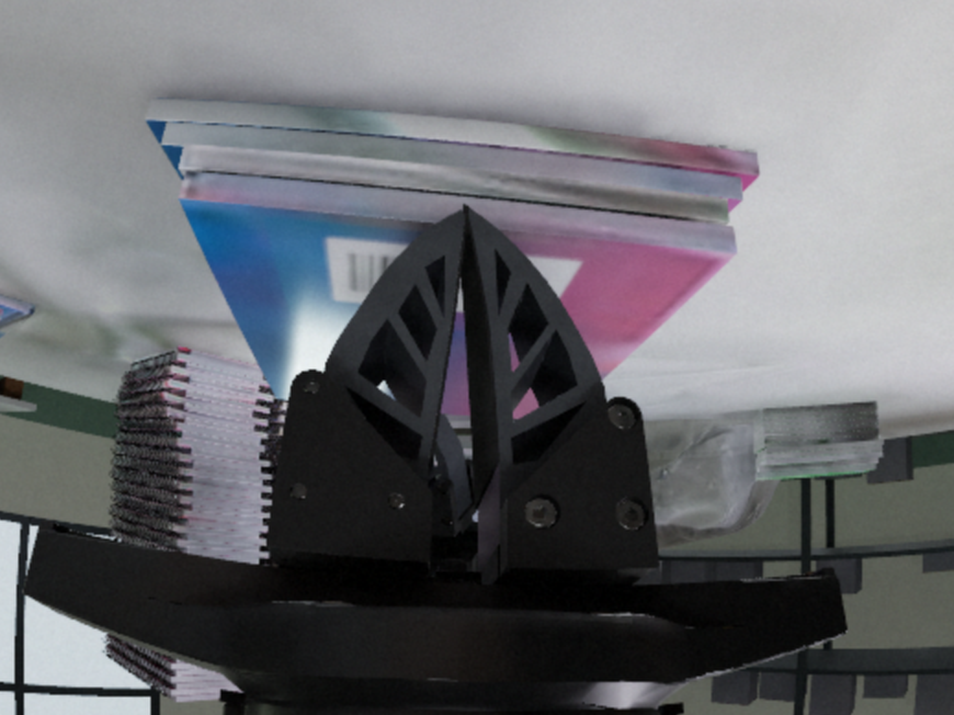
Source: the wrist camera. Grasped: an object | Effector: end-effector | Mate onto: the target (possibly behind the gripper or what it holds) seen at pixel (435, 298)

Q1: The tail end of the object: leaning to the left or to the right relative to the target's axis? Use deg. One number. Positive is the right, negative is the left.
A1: 1
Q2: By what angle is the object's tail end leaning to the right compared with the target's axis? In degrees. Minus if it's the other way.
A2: 1
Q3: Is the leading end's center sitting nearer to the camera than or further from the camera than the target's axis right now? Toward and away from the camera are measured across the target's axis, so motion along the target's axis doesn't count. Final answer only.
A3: nearer
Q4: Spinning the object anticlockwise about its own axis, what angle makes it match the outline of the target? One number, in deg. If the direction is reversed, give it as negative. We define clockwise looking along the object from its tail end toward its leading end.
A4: 1
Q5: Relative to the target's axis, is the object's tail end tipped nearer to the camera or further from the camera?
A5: nearer
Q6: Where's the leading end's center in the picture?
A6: (434, 332)
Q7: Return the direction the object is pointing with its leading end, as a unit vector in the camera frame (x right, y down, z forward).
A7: [0.03, -0.89, 0.45]
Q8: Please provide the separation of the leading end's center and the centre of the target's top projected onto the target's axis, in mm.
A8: 16
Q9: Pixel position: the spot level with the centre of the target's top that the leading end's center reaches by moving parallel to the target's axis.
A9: (437, 290)
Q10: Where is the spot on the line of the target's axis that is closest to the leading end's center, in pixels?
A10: (432, 339)
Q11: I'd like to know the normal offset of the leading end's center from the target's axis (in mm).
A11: 11
